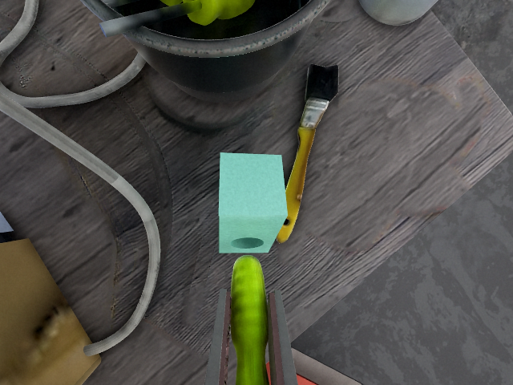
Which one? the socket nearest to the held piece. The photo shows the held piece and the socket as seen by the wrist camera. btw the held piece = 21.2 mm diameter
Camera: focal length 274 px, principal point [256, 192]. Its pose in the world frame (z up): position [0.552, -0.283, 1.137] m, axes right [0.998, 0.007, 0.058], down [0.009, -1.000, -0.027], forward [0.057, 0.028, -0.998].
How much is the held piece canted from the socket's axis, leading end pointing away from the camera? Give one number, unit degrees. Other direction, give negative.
15
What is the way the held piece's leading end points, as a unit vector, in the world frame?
[-0.03, 0.74, -0.67]
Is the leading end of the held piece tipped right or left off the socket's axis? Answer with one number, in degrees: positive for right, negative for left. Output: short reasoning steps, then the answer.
Leading end at [246, 258]
50 mm back along its center line: [250, 343]
If it were straight, that would be at [249, 346]
The difference has a component of 1.5 px right
At about 1.84 px/mm, that's 1.5 / 1.84 = 0.8 mm
Its back end leans asin(0.8 / 50) = 1° that way, so its leading end points left
Final answer: -1
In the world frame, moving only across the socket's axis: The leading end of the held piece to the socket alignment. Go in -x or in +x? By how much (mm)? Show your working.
Move right ≈ 0.4 mm, along [1.00, 0.03, 0.02]
Move away from the camera ≈ 3.0 mm, along [0.03, -0.46, -0.89]
x: 0.4 × 1.0 + 3.0 × 0.03 = 0.5 mm
Final answer: 0.5 mm +x
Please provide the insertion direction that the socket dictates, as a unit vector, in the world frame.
[-0.02, 0.89, -0.46]
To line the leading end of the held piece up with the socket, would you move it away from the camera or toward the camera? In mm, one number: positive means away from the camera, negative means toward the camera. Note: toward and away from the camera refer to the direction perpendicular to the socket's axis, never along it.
3.0
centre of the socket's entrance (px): [247, 243]
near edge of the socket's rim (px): [246, 237]
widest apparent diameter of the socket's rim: 34 px
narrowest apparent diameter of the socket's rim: 11 px
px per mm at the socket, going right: 1.5
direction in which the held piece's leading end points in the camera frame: [-0.06, -0.72, 0.69]
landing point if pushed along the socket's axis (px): [246, 241]
